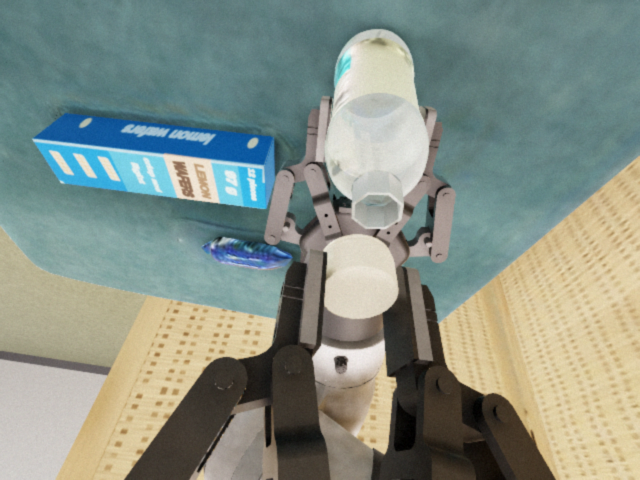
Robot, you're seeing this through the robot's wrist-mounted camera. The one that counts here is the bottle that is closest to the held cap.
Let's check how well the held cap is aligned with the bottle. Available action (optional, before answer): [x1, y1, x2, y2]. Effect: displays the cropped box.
[260, 140, 440, 320]
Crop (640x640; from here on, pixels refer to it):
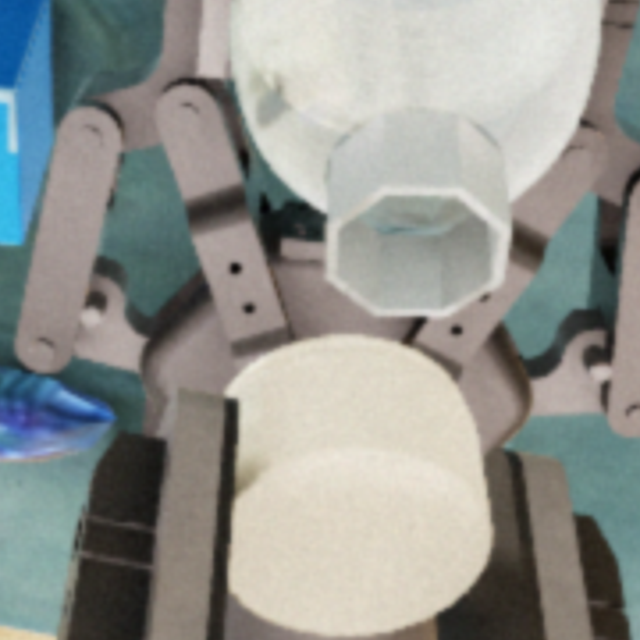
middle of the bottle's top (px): (415, 255)
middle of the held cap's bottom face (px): (338, 431)
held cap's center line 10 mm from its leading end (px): (344, 493)
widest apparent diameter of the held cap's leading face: 254 px
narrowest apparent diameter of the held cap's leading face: 183 px
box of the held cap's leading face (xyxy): [212, 333, 466, 517]
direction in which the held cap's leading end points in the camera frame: [0.01, -0.64, 0.77]
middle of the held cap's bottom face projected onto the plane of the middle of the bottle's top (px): (343, 259)

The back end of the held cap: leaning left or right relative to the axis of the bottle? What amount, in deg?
5° right

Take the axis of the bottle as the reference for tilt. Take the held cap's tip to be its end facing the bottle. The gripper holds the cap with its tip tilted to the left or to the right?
The tip is tilted to the left.

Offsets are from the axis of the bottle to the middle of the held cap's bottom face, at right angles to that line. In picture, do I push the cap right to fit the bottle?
Yes

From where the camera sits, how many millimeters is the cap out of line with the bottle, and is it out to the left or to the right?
10 mm, to the left

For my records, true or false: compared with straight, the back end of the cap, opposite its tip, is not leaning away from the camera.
True

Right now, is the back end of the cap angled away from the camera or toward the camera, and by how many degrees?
Toward the camera, 9 degrees
